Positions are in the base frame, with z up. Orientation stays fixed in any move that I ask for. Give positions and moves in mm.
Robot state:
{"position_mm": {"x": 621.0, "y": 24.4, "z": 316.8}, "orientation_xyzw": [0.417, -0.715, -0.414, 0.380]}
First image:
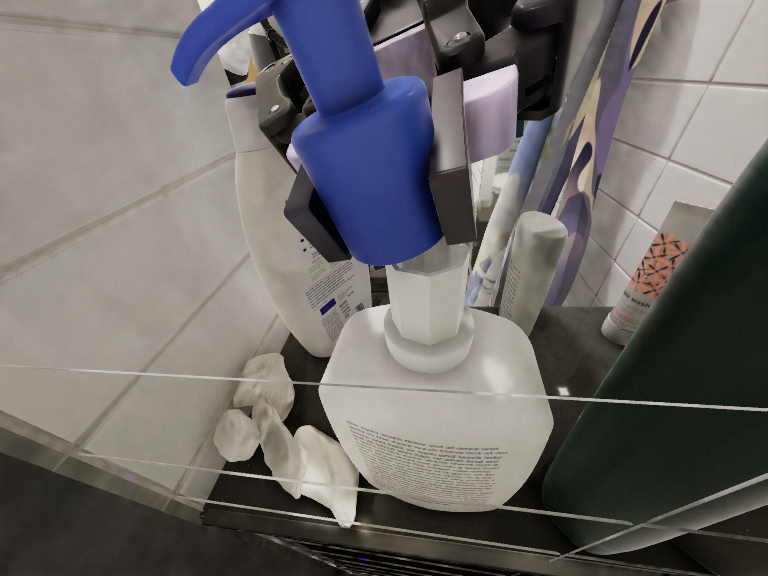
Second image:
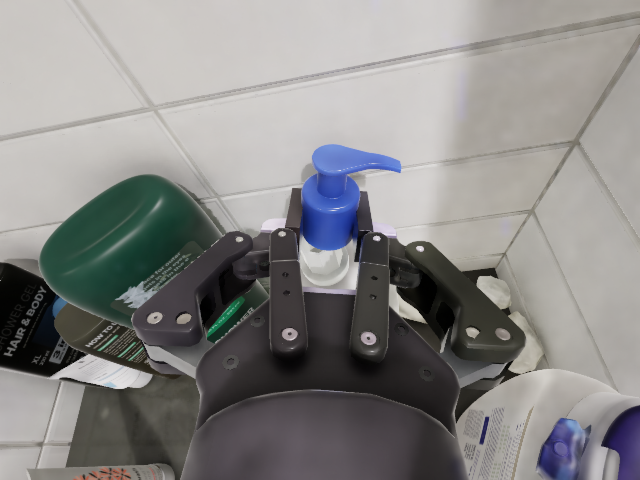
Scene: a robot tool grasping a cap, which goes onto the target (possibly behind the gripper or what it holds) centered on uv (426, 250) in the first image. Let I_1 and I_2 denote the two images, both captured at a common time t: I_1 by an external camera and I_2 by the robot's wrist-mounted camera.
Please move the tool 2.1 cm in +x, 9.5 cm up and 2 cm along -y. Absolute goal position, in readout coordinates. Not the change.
{"x": 642.0, "y": 4.4, "z": 411.8}
